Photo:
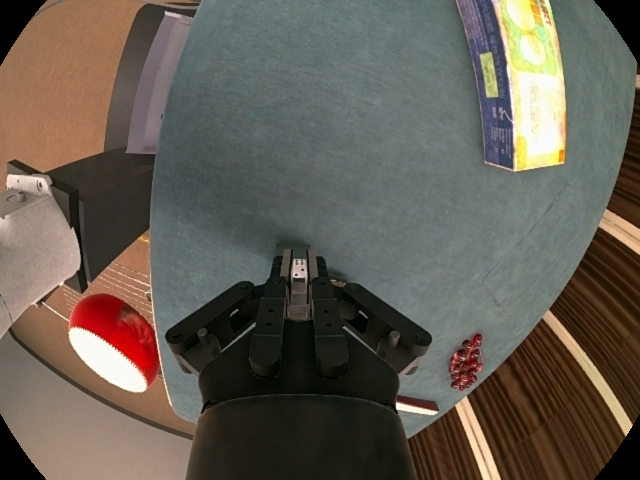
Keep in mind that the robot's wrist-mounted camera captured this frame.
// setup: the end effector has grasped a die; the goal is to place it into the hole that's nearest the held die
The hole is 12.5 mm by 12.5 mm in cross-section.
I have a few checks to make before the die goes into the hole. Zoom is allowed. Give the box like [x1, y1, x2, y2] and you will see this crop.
[260, 230, 360, 330]
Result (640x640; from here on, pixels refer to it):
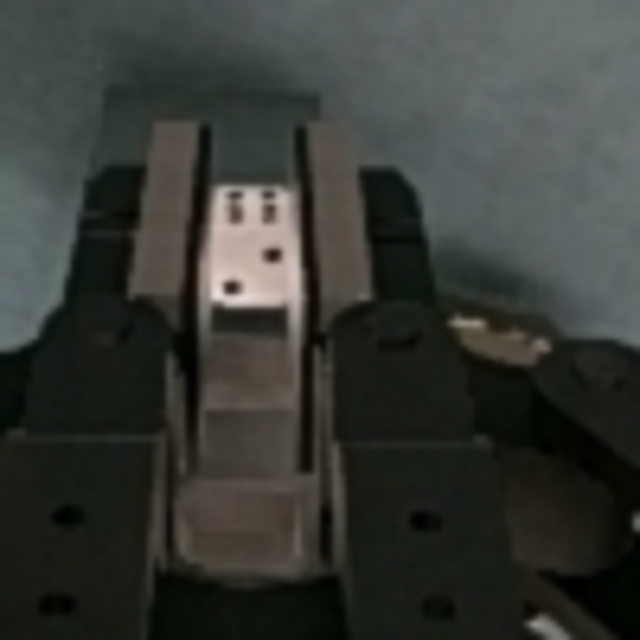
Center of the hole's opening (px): [245, 371]
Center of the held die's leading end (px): [251, 284]
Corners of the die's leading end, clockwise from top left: [207, 259], [294, 260], [297, 310], [205, 310]
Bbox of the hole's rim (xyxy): [191, 338, 296, 404]
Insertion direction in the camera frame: [-0.07, 0.89, 0.45]
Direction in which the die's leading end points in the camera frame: [-0.06, 0.90, 0.44]
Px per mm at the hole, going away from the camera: 5.0
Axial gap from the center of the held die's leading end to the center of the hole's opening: 11.1 mm
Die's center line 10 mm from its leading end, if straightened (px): [253, 214]
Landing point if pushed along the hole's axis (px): [249, 358]
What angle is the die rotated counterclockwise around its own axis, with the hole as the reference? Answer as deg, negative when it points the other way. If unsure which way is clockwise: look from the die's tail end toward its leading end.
1.7
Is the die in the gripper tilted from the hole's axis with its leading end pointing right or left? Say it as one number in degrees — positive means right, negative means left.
0.6
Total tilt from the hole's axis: 0.9°
